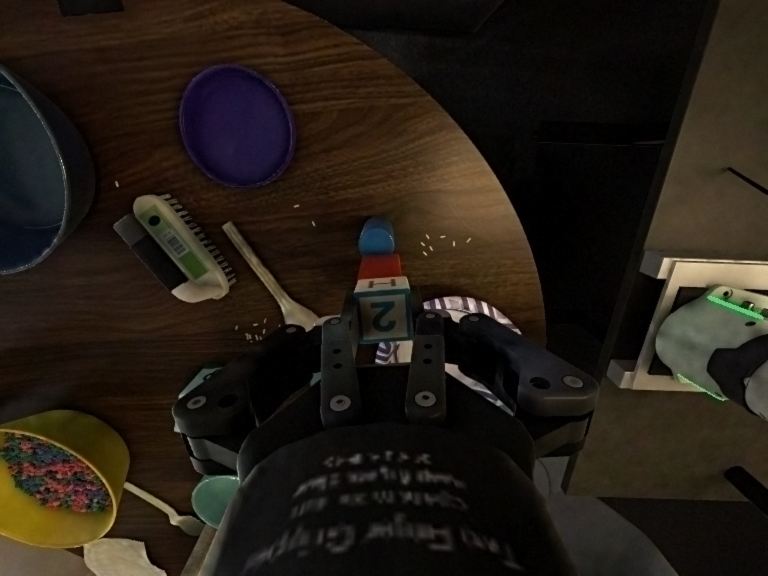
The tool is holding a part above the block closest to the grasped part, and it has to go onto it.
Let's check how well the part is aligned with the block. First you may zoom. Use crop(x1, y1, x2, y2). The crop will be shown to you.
crop(340, 230, 450, 340)
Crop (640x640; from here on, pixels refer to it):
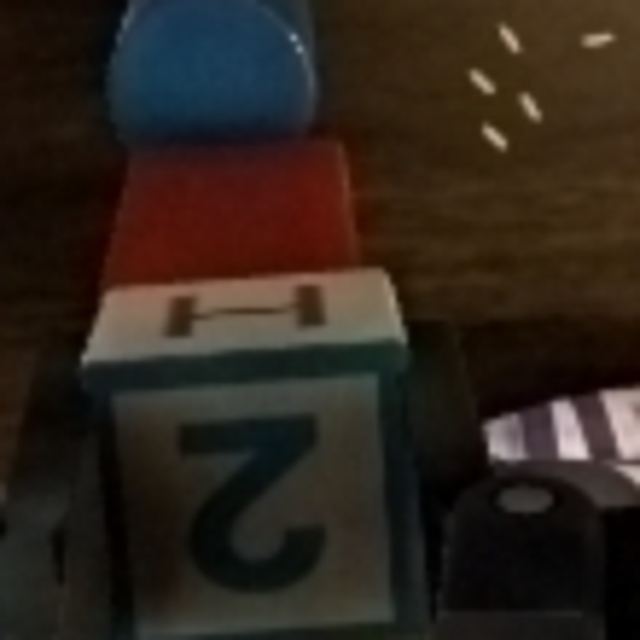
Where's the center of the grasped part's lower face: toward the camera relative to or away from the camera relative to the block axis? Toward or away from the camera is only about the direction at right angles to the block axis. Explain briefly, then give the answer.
Leading end at [257, 412], block at [237, 404]
Gap along the axis ≈ 9.1 mm
Pushed straight on, it lands at [257, 381]
Its miss has a component of 23.2 px toward the camera
Scale that way ≈ 8.17 px/mm
Offset = 23.2 / 8.17 = 2.8 mm
=> Toward
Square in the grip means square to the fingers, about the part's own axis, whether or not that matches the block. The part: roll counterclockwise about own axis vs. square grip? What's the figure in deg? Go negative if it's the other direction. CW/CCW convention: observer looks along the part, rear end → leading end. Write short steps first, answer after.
Across its leading end, its midline runs from [117, 423] to [397, 401]
Square in the fingers, that would run from [117, 419] to [397, 405]
So it's rolled about 1° counterclockwise
=> +1
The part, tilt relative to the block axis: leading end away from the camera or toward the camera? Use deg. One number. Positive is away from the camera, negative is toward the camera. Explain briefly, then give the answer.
Leading end at [257, 412]
30 mm back along its center line: [256, 505]
If it were straight, that would be at [255, 535]
The difference has a component of 28.5 px toward the camera
At about 9.59 px/mm, that's 28.5 / 9.59 = 3.0 mm
Its rear end leans asin(3.0 / 30) = 6° that way, so its leading end points away from the camera
=> +6
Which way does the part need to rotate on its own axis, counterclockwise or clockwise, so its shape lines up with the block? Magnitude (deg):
Clockwise, 2°
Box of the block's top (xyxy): [95, 273, 372, 528]
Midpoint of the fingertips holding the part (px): [253, 419]
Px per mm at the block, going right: 8.8
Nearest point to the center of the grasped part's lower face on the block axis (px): [236, 436]
